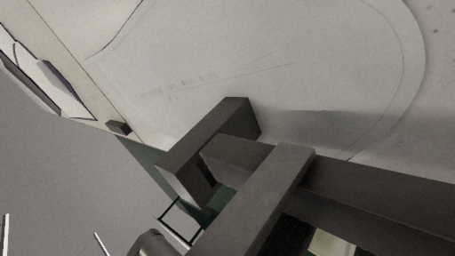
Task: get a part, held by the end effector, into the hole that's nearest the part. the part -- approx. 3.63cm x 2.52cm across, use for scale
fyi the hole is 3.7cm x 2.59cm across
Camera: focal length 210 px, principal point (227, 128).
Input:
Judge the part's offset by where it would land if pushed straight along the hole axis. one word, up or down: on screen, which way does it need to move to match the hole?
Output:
down
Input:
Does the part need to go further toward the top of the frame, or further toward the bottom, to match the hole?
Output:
Further toward the bottom
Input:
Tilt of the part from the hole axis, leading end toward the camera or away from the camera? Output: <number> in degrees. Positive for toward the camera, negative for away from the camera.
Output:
-1
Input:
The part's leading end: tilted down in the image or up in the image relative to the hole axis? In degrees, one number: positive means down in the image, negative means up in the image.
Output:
-1
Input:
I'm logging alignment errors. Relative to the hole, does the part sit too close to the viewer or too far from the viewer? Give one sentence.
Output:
It sits too close to the viewer.
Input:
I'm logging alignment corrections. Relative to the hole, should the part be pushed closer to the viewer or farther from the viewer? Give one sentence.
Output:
It should be pushed farther from the viewer.
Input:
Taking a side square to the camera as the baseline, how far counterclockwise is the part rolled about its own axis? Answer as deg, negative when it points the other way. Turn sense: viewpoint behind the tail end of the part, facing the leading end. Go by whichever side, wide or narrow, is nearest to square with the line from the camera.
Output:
-32
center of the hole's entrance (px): (212, 167)
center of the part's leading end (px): (216, 157)
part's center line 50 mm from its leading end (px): (264, 173)
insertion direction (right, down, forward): [-0.72, -0.11, 0.68]
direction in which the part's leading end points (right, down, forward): [-0.70, -0.13, 0.71]
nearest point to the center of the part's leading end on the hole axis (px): (229, 173)
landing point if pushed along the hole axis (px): (200, 152)
